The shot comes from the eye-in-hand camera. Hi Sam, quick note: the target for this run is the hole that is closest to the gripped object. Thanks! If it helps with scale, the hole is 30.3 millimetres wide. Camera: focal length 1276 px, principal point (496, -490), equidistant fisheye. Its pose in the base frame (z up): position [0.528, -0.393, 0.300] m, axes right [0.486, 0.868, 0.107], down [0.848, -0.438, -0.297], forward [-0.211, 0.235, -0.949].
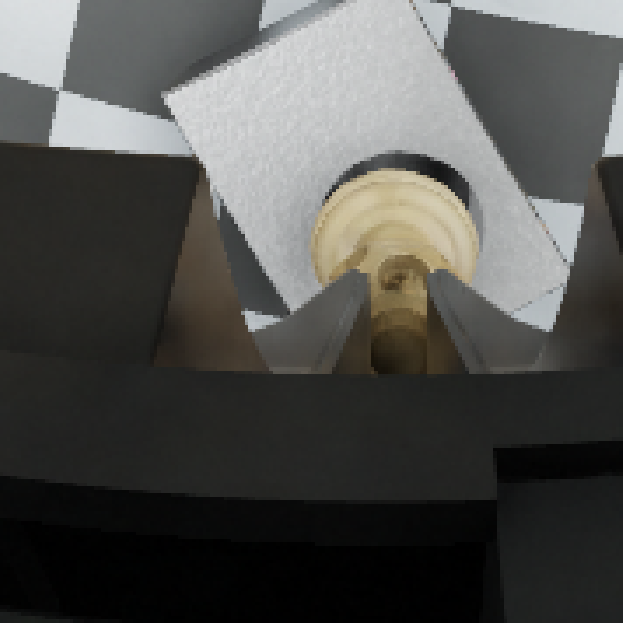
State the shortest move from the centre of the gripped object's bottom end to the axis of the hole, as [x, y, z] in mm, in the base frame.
[1.5, 1.2, 0.0]

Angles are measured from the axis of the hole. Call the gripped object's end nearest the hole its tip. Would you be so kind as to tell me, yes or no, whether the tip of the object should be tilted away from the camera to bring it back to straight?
No

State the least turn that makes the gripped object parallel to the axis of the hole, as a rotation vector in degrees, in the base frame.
[1, 4, 0]

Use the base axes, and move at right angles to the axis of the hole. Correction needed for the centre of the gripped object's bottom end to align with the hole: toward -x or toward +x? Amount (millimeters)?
1.5 mm +x
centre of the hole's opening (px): (401, 230)
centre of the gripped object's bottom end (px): (394, 248)
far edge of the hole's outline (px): (411, 307)
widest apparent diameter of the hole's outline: 167 px
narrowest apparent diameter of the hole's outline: 154 px
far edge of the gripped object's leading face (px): (404, 326)
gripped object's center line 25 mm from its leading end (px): (395, 281)
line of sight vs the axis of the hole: 15°
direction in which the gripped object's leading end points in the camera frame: [-0.09, 0.36, 0.93]

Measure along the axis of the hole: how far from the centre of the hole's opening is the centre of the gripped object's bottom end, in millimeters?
Unclear from this far: roughly 6 to 31 mm. A closer look would settle it.
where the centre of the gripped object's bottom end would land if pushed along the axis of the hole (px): (391, 227)
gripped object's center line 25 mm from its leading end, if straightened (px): (398, 291)
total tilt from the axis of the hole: 4°
